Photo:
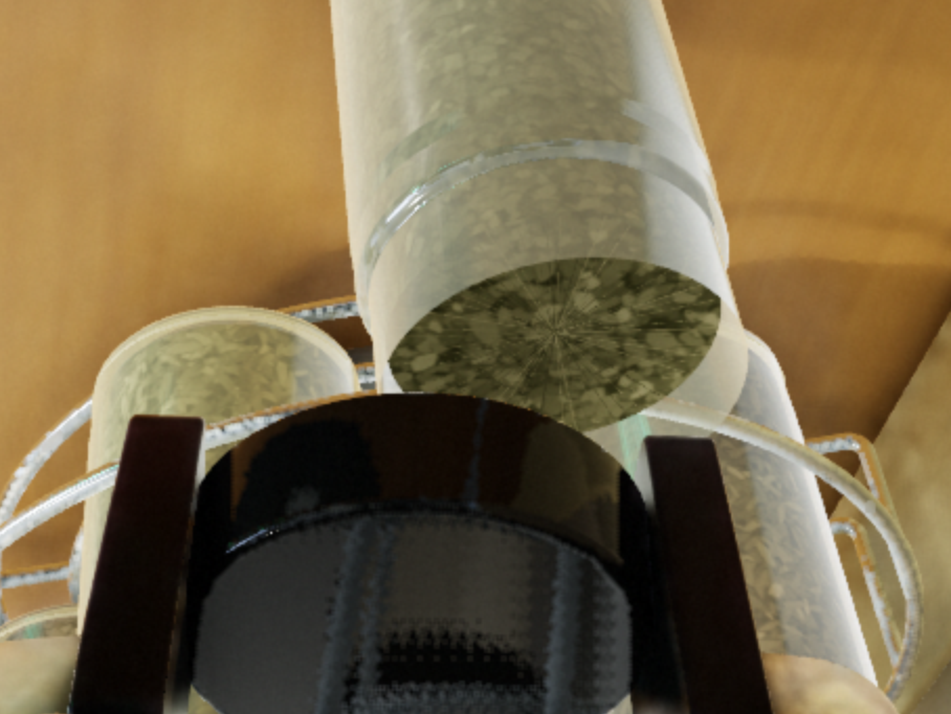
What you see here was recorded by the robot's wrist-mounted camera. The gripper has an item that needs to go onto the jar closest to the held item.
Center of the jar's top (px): [555, 332]
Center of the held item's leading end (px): [420, 538]
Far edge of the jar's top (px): [565, 437]
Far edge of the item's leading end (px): [445, 662]
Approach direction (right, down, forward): [-0.16, -0.68, 0.71]
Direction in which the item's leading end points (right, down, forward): [-0.05, -0.68, 0.73]
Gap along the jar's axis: 23.4 mm
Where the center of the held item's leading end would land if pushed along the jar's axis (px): [402, 358]
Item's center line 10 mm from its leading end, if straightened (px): [429, 626]
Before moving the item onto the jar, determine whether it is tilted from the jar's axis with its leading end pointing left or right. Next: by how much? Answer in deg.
Right, 6.4°
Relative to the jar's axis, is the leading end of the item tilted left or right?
Right
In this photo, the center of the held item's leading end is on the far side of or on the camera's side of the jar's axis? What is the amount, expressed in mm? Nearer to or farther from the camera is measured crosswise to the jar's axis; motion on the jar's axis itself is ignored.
Far side, 0.5 mm
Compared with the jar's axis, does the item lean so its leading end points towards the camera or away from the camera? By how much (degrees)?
Away, 1.2°
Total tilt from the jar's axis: 6.5°
